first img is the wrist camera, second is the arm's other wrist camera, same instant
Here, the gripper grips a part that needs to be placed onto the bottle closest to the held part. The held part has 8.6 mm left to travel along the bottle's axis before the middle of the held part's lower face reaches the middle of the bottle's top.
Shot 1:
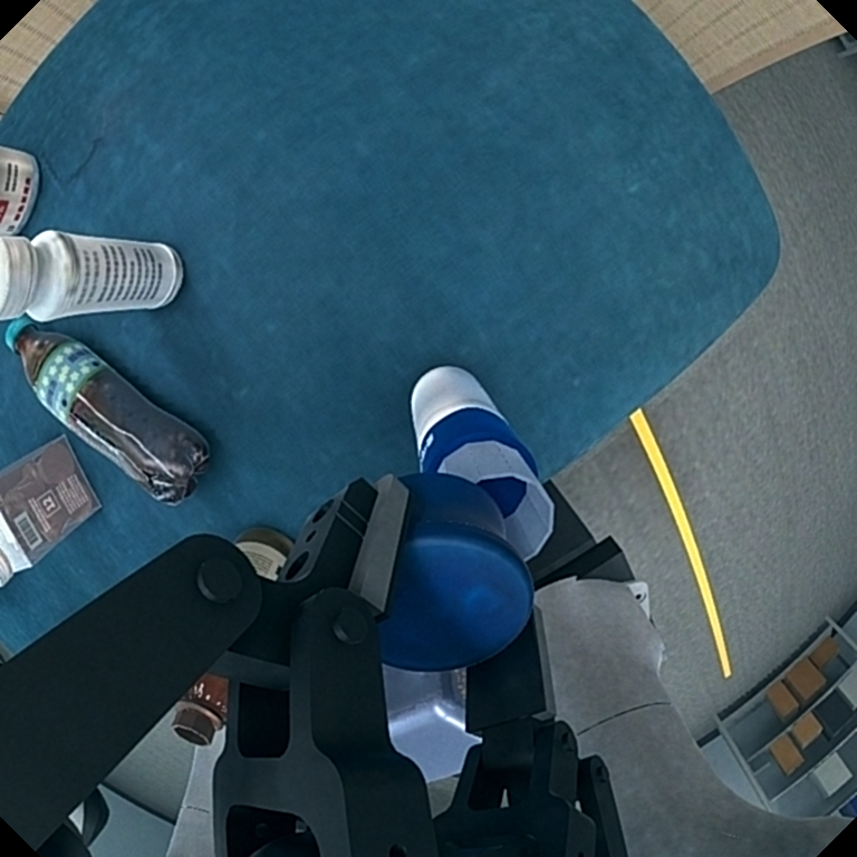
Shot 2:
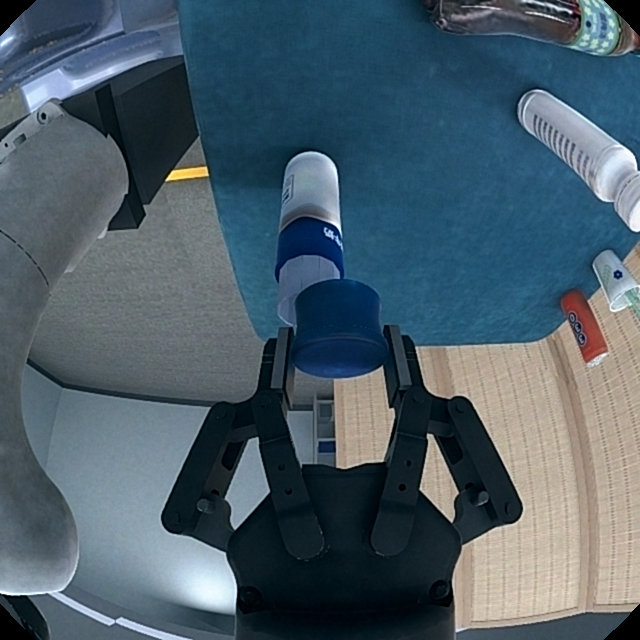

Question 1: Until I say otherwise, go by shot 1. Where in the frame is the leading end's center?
(428, 540)
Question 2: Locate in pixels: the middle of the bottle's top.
(497, 526)
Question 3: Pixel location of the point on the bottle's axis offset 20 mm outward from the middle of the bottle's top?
(511, 563)
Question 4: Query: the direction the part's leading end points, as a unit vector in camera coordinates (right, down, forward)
[-0.05, -0.33, 0.94]
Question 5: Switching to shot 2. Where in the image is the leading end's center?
(337, 307)
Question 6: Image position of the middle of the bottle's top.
(309, 311)
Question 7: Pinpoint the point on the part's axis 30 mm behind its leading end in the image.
(339, 357)
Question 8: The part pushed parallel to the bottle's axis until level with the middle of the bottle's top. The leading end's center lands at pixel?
(336, 294)
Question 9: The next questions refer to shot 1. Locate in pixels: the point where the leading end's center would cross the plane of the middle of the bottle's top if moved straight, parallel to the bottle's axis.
(427, 525)
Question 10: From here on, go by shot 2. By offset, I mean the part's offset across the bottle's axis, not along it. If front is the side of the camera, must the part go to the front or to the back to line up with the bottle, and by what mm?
To the back, 16.5 mm.
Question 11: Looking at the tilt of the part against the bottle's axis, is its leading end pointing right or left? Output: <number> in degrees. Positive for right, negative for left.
1
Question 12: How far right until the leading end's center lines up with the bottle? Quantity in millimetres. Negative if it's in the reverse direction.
-16.2
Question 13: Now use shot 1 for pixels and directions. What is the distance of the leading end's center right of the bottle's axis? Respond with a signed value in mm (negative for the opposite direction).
-22.1
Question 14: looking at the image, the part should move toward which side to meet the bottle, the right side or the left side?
the right side
